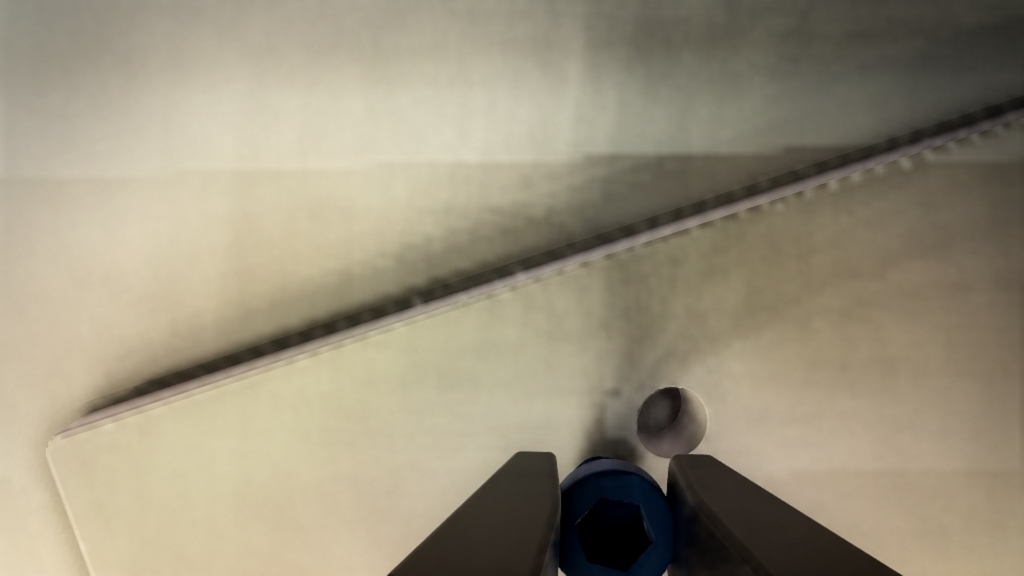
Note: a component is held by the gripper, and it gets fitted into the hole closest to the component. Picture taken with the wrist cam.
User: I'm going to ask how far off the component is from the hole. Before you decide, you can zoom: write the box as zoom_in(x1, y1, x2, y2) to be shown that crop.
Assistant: zoom_in(440, 166, 850, 576)
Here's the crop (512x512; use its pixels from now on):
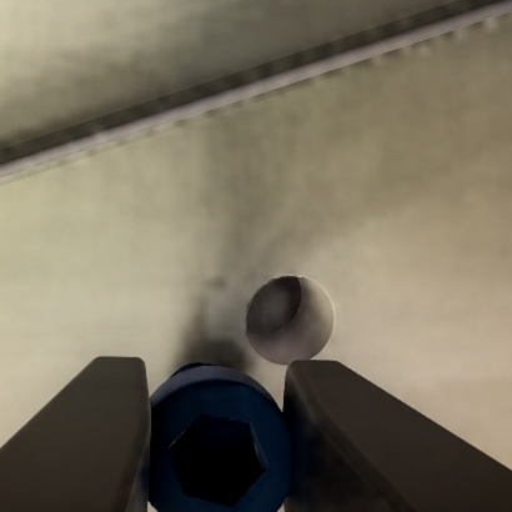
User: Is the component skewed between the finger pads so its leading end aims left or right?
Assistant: right
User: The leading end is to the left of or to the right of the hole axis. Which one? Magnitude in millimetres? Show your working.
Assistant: Leading end at (200, 402), hole at (289, 320)
Gap along the axis ≈ 1.7 mm
Pushed straight in, it lands at (198, 397)
Its miss has a component of 90.9 px left
Scale that way ≈ 9.74 px/mm
Offset = 90.9 / 9.74 = 9.3 mm
So: 9.3 mm left
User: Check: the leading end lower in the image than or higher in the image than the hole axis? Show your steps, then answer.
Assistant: Leading end at (200, 402), hole at (289, 320)
Gap along the axis ≈ 1.7 mm
Pushed straight in, it lands at (198, 397)
Its miss has a component of 75.7 px toward the bottom of the picture
Scale that way ≈ 9.7 px/mm
Offset = 75.7 / 9.7 = 7.8 mm
So: lower
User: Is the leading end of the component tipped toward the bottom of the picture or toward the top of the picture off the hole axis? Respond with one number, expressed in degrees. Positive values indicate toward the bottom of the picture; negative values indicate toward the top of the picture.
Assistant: 6
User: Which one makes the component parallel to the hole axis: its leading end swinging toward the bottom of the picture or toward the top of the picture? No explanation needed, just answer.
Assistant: up
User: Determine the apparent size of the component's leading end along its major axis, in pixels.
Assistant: 82
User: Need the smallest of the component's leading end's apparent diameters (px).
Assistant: 80
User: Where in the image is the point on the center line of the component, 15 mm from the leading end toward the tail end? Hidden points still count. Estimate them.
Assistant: (208, 429)
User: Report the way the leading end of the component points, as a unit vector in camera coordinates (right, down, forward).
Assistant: [0.04, 0.03, 1.00]
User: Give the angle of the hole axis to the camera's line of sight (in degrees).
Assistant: 17
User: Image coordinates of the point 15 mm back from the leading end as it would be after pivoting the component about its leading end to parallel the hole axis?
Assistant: (227, 447)
